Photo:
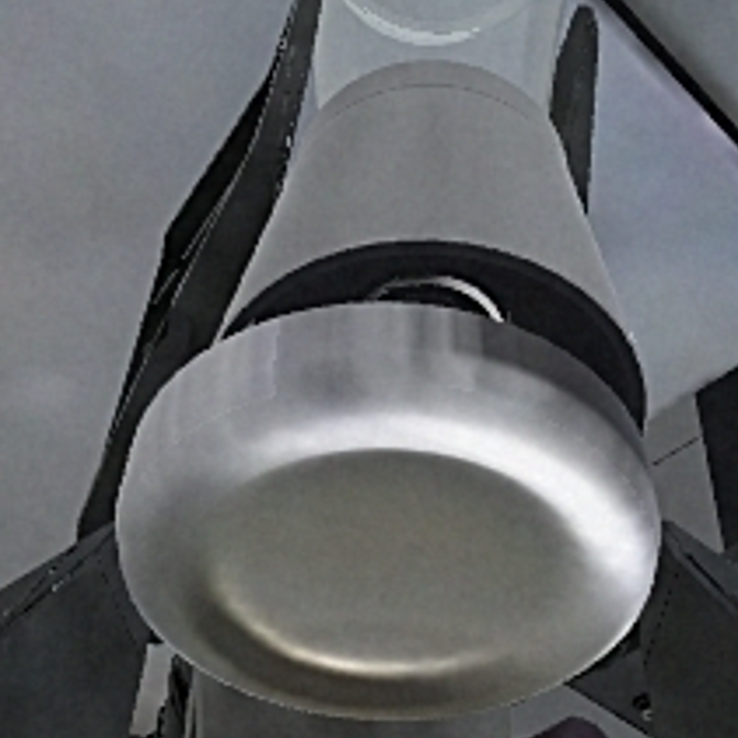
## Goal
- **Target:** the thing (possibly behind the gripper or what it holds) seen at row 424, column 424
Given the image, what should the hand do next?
Shift the grasped lid 4 mm right and 5 mm to the far side. Then guide it straight on.
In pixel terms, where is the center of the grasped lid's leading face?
[389, 508]
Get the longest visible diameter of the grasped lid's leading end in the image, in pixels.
522 px
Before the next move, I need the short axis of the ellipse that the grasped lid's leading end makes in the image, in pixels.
351 px
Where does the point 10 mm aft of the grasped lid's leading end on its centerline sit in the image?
[387, 570]
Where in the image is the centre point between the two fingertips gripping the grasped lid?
[389, 509]
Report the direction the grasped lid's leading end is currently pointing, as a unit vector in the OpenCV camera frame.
[0.02, -0.76, 0.65]
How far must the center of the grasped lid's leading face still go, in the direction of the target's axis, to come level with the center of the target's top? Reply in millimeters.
20 mm
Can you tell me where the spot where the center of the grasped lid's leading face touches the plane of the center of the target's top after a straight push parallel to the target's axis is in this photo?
[395, 398]
